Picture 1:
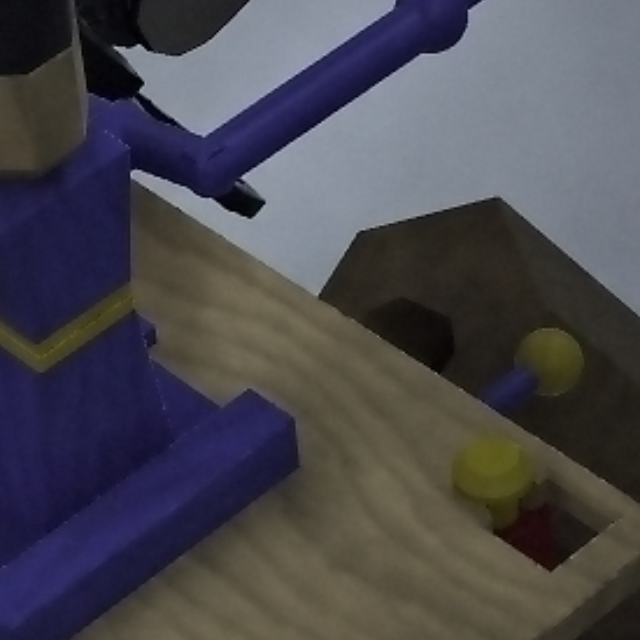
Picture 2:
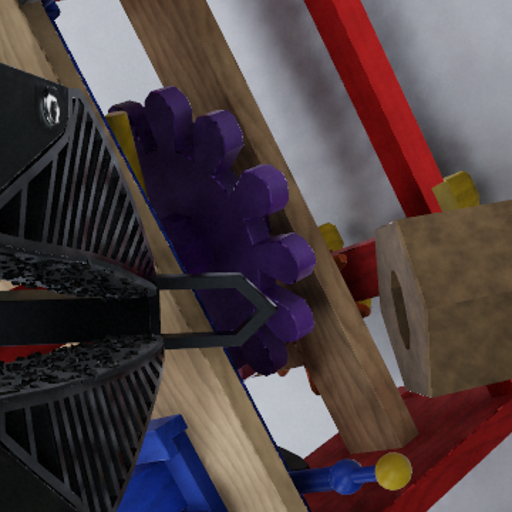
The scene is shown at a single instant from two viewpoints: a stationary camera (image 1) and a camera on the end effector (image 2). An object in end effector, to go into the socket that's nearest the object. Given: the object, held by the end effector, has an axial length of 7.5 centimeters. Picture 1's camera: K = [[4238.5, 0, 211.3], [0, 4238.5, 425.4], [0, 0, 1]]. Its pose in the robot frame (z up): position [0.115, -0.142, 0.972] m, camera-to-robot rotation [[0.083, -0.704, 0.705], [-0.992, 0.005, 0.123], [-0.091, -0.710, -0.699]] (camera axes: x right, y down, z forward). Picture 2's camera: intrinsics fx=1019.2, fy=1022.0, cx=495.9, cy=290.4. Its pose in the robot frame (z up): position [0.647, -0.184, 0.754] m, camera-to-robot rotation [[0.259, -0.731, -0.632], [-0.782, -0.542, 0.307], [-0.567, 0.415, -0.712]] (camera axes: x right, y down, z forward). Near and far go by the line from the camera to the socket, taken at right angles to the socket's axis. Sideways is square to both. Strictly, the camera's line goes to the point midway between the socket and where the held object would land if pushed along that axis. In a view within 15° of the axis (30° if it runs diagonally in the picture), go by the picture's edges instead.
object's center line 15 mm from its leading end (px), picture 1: (173, 142)
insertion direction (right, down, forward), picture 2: [0.93, -0.19, 0.31]
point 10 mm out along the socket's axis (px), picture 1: (356, 303)
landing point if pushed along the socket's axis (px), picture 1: (386, 312)

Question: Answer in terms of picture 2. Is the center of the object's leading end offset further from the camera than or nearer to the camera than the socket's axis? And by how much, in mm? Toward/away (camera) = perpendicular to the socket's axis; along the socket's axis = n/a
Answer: 3 mm nearer

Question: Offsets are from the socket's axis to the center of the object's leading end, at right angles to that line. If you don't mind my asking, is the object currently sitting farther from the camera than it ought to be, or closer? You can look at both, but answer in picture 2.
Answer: closer
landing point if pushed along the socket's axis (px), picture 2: (397, 284)
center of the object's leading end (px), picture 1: (258, 210)
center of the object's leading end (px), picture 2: (276, 307)

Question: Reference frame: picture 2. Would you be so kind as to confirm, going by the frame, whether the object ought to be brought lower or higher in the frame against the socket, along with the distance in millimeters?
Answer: Lower, 6 mm
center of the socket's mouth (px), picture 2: (400, 310)
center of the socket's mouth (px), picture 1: (403, 341)

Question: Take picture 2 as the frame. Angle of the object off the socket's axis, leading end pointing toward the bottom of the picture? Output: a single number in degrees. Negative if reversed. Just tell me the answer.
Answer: 9

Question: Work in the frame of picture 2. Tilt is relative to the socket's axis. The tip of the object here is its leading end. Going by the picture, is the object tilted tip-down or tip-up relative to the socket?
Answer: tip-down
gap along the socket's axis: 26 mm
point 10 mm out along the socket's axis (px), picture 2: (356, 319)

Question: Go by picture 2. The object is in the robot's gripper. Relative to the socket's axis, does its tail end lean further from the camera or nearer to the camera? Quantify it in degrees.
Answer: 2° nearer

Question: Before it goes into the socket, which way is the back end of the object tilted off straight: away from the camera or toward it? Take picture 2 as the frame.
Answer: The back end is tilted 2° toward the camera.
